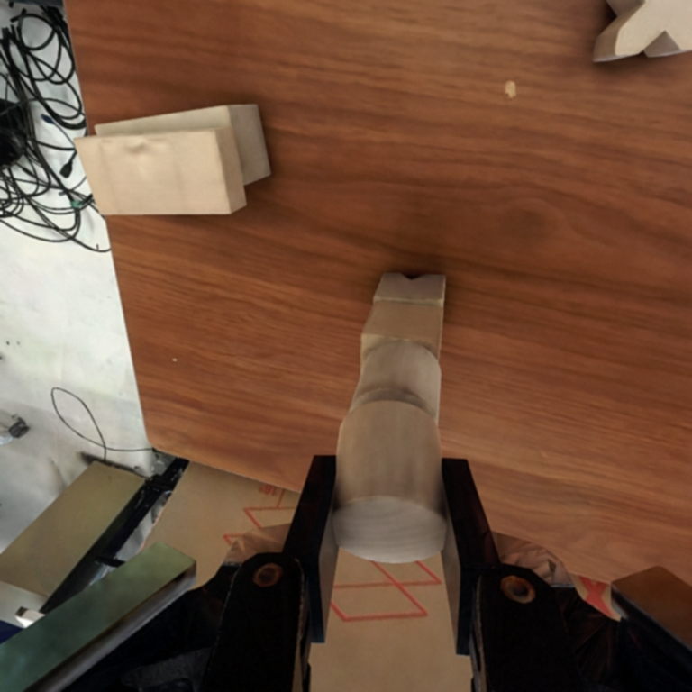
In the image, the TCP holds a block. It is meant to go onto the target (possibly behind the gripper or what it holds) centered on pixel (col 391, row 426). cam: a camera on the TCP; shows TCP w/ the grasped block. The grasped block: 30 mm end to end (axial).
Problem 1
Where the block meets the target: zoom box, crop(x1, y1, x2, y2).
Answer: crop(210, 290, 450, 530)
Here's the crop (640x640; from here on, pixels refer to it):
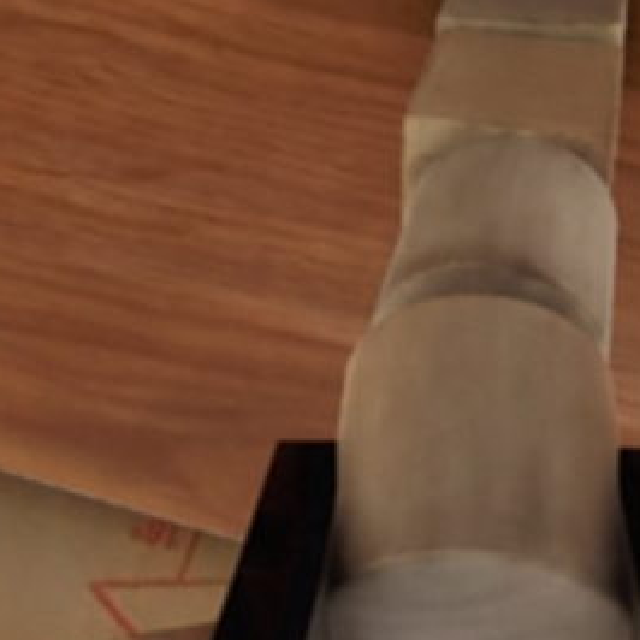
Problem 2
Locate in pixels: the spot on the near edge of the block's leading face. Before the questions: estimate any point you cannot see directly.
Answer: (499, 292)
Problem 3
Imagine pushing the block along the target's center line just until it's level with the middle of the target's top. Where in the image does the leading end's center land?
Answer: (490, 326)
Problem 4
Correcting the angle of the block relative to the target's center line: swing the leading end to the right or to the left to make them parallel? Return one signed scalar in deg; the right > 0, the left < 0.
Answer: 9
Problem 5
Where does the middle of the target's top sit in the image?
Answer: (483, 362)
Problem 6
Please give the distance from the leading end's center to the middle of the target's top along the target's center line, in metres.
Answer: 0.010 m
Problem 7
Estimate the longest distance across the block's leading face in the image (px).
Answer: 266 px
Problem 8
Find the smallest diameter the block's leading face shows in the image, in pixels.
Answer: 178 px
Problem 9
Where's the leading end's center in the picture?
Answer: (477, 386)
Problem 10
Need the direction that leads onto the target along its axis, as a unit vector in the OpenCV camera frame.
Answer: [0.23, -0.51, 0.83]
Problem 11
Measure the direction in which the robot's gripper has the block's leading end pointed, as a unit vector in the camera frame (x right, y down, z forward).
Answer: [0.09, -0.60, 0.80]
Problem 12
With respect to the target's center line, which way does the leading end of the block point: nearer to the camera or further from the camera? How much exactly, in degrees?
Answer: nearer, 5°
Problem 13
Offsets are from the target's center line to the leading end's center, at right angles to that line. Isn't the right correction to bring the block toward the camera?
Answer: No
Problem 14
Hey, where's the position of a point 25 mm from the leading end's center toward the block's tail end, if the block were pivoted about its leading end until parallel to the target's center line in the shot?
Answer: (436, 579)
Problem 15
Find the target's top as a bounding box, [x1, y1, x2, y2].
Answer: [366, 266, 606, 449]
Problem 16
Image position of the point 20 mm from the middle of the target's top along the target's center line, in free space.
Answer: (456, 492)
